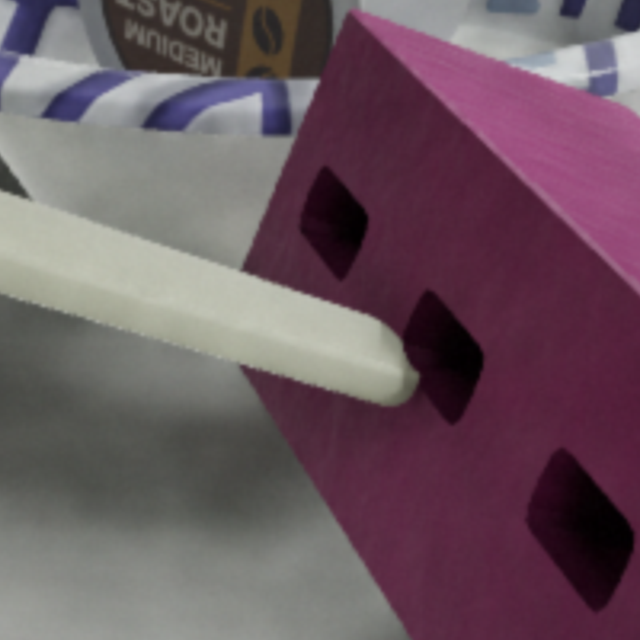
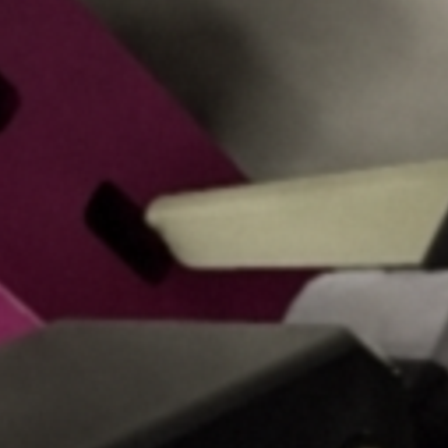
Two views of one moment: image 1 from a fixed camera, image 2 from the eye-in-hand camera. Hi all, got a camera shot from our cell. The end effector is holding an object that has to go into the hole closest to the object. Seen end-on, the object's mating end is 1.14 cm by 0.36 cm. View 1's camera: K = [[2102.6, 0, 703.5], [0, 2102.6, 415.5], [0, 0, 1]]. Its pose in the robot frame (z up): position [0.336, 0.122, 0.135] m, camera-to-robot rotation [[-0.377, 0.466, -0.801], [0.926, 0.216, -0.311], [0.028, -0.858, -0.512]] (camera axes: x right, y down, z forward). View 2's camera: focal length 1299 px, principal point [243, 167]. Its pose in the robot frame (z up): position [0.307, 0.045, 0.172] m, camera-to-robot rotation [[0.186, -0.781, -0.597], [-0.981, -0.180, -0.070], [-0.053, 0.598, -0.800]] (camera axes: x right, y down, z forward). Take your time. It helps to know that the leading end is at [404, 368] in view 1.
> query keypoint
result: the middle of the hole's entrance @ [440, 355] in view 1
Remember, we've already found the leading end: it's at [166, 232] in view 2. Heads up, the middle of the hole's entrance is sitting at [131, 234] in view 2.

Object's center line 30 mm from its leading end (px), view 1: [66, 261]
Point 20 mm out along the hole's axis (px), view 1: [218, 297]
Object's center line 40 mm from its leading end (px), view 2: [414, 216]
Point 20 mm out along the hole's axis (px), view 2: [241, 215]
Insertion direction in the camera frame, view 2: [-0.68, 0.14, 0.72]
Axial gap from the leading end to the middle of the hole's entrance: 0.3 mm
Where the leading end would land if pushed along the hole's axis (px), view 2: [164, 233]
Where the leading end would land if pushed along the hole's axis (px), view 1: [406, 369]
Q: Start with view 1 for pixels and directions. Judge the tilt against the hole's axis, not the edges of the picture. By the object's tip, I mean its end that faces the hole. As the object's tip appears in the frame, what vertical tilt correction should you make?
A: Tip tilted up
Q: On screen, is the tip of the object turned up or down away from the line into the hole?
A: down
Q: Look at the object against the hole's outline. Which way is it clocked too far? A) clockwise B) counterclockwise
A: A
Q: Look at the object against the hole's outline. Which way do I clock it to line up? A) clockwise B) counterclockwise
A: B
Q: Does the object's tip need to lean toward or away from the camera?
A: It needs to lean away from the camera.
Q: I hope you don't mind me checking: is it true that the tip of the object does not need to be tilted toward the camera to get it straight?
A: Yes
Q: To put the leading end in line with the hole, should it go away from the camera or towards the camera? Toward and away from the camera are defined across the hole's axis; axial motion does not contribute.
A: Towards
